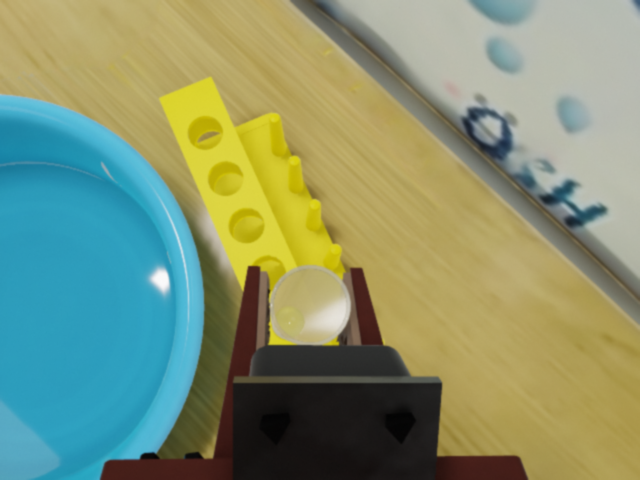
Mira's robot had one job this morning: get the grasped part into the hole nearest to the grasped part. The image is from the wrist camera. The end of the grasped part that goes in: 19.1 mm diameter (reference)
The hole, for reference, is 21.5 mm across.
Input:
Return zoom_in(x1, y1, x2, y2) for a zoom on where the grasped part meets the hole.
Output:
zoom_in(250, 270, 350, 370)
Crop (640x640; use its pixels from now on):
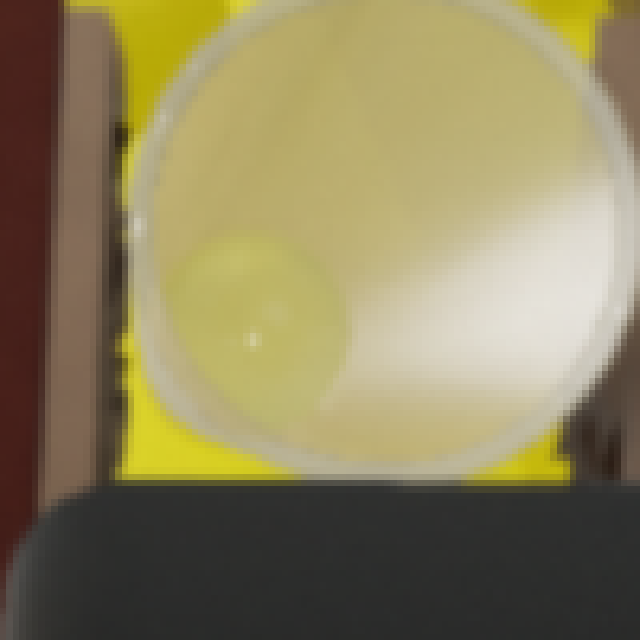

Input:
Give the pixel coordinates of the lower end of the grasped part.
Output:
[247, 336]

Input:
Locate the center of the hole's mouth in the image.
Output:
[252, 336]

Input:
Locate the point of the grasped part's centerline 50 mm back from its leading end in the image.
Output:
[263, 322]

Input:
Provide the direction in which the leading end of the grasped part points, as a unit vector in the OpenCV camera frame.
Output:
[-0.08, 0.16, 0.98]

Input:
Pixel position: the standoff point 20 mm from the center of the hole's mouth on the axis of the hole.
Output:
[246, 333]

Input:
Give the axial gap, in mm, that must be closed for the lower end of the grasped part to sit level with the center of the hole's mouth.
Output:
Hard to tell from nearly end-on: roughly 0 to 33 mm. A look from the side would settle it.

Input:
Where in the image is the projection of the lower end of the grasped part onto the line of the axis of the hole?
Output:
[251, 335]

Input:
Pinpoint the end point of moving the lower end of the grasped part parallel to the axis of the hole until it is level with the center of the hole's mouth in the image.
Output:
[248, 336]

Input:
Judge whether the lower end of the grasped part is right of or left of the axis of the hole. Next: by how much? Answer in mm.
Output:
0 mm

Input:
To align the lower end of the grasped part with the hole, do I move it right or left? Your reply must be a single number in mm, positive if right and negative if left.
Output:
0

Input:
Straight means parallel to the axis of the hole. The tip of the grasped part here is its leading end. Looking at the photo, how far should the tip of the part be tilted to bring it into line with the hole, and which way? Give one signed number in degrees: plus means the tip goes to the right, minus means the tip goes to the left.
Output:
3°

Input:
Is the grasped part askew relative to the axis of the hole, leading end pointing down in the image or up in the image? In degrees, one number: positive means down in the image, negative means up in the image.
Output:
0
